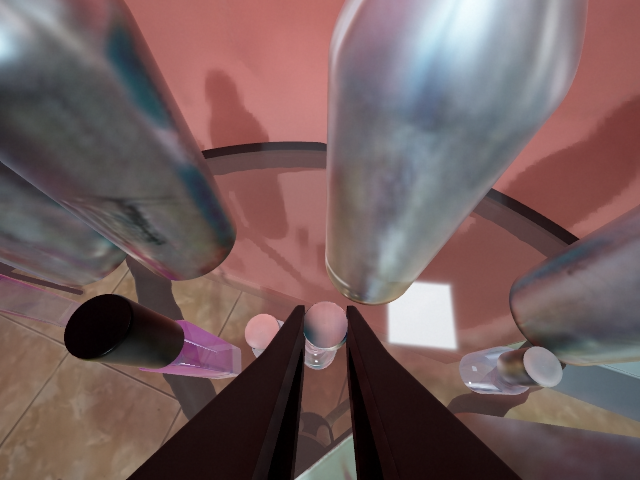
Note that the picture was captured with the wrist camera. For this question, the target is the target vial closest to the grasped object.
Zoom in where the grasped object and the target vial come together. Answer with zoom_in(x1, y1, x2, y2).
zoom_in(270, 280, 370, 380)
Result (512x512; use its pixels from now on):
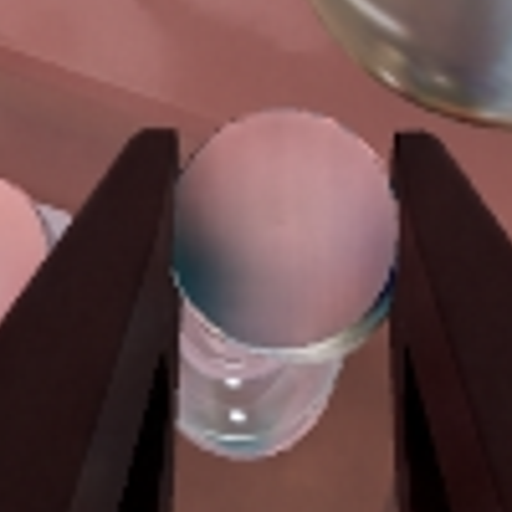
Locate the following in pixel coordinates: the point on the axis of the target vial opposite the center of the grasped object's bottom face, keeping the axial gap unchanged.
(228, 256)
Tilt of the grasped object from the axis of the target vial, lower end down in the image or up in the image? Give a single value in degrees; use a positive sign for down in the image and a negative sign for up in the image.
-5
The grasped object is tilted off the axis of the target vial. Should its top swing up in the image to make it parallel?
yes
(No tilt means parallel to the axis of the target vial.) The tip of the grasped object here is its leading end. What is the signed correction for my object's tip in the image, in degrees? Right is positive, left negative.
-6°
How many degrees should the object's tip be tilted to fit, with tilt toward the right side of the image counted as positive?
-6°
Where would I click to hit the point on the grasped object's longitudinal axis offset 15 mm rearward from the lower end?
(289, 237)
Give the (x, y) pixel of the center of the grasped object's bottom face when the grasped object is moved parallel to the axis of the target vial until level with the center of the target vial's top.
(301, 298)
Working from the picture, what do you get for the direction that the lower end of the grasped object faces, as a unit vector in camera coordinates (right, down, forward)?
[0.11, 0.38, 0.92]
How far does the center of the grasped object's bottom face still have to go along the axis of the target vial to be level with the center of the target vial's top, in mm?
Unclear when looking along the axis: about 10 to 26 mm. A side view would help.
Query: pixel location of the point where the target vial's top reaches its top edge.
(235, 232)
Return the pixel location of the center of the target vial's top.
(235, 297)
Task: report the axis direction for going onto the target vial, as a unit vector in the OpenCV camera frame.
[0.01, 0.46, 0.89]
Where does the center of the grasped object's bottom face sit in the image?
(305, 257)
